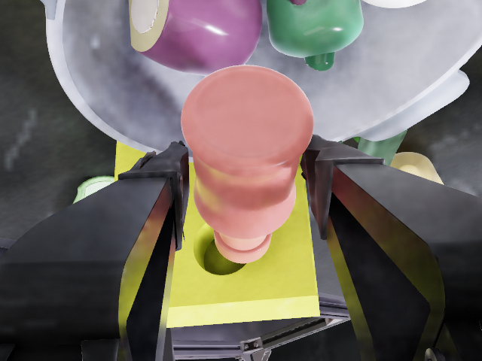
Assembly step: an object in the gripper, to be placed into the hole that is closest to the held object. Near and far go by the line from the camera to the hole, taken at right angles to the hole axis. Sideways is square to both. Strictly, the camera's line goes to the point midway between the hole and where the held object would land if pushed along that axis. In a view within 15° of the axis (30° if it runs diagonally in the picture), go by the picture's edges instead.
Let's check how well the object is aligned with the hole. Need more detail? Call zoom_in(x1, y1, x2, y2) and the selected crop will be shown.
zoom_in(150, 120, 350, 320)
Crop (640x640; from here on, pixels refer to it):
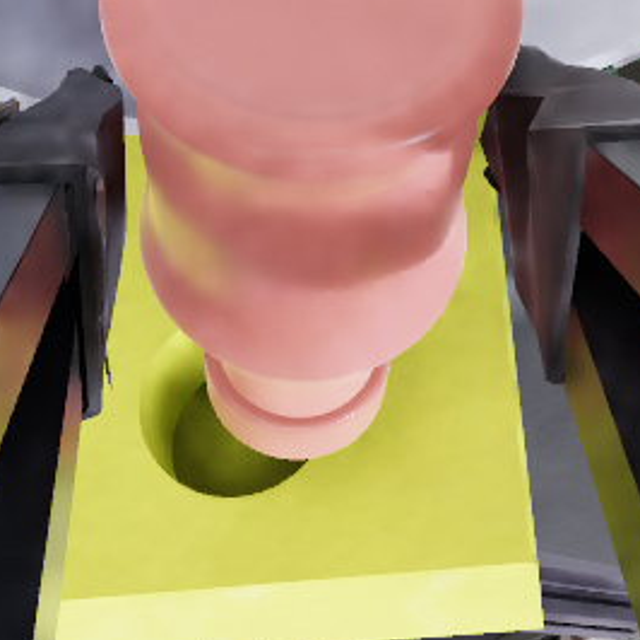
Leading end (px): (296, 378)
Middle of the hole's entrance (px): (234, 400)
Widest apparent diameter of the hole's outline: 197 px
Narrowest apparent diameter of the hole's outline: 183 px
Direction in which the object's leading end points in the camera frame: [-0.01, 0.50, 0.87]
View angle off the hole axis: 21.0°
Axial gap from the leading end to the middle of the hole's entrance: 7 mm
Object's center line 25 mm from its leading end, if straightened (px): (258, 297)
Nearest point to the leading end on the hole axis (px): (223, 381)
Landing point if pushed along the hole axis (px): (305, 397)

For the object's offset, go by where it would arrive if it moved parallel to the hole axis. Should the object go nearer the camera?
No

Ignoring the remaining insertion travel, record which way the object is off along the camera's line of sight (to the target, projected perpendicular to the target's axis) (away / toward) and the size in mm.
Toward, 4 mm

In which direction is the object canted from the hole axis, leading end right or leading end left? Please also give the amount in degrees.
10.5° left

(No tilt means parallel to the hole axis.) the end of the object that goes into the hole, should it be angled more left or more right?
right
